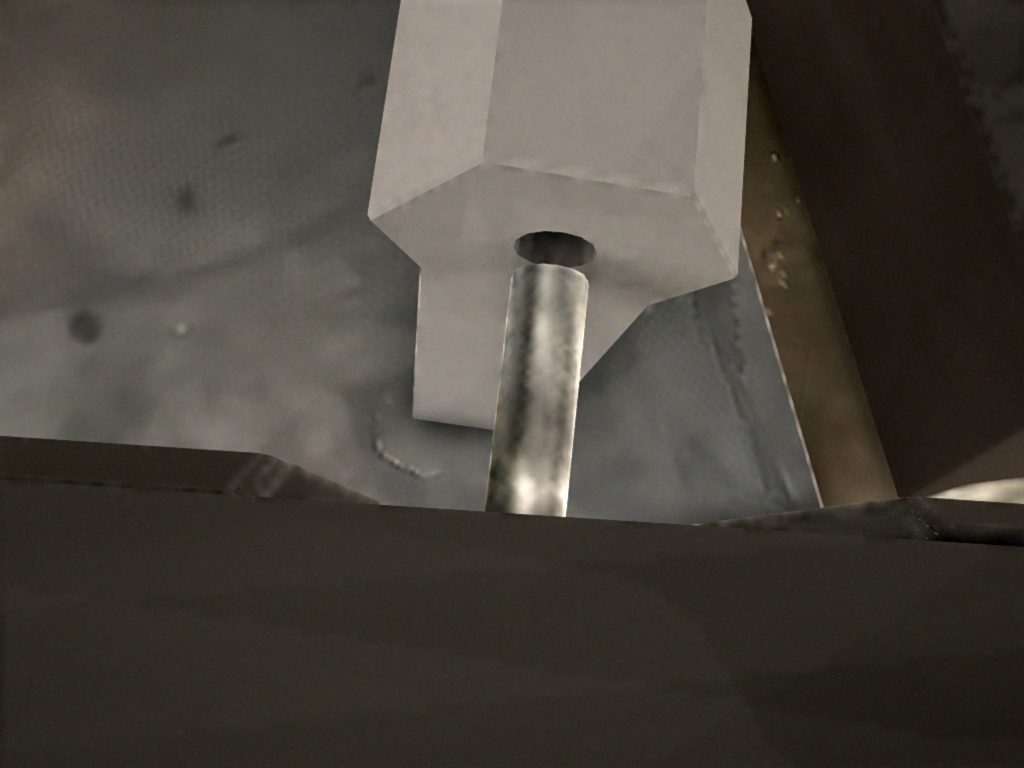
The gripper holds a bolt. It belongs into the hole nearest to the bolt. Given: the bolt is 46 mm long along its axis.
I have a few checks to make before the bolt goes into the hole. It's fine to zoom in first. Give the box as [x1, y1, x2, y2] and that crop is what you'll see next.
[370, 130, 810, 570]
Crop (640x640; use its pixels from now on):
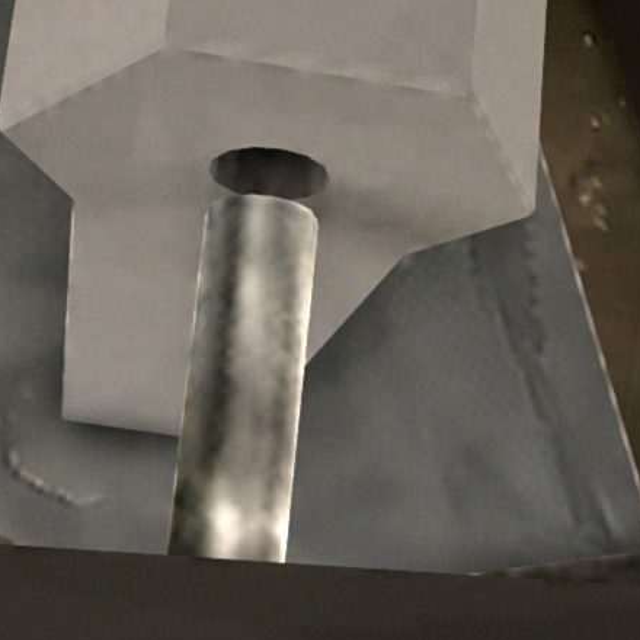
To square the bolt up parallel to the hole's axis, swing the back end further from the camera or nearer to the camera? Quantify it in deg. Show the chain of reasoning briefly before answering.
Leading end at (262, 211)
20 mm back along its center line: (232, 489)
If it were straight, that would be at (233, 486)
The difference has a component of 3.7 px further from the camera
At about 3.53 px/mm, that's 3.7 / 3.53 = 1.0 mm
Its back end leans asin(1.0 / 20) = 3° that way, so its leading end points nearer to the camera
So: nearer, 3°
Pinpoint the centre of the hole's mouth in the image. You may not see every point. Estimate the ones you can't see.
(269, 174)
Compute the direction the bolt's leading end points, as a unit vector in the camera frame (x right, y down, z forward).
[0.11, -0.96, 0.25]
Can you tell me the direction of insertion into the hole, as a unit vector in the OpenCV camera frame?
[0.11, -0.95, 0.30]
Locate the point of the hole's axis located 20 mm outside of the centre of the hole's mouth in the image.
(240, 447)
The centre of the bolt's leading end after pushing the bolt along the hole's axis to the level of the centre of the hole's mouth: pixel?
(266, 178)
